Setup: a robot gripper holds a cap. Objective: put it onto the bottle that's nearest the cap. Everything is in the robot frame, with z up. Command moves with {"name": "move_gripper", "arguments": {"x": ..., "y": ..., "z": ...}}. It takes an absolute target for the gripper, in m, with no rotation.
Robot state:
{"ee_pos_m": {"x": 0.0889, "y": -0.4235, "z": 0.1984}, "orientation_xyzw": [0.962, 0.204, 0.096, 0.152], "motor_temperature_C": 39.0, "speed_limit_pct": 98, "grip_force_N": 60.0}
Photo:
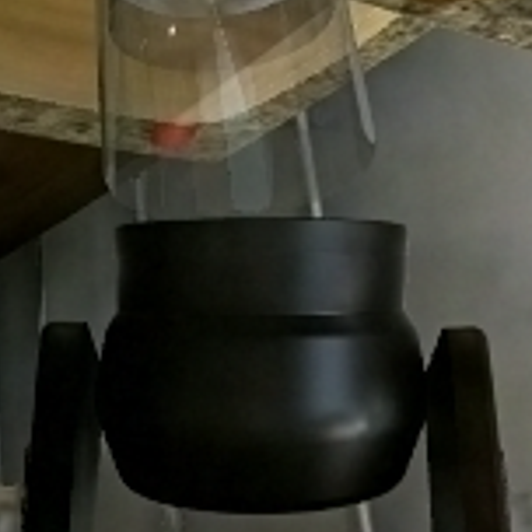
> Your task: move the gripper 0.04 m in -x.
{"name": "move_gripper", "arguments": {"x": 0.0489, "y": -0.4235, "z": 0.1984}}
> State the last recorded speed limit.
98%
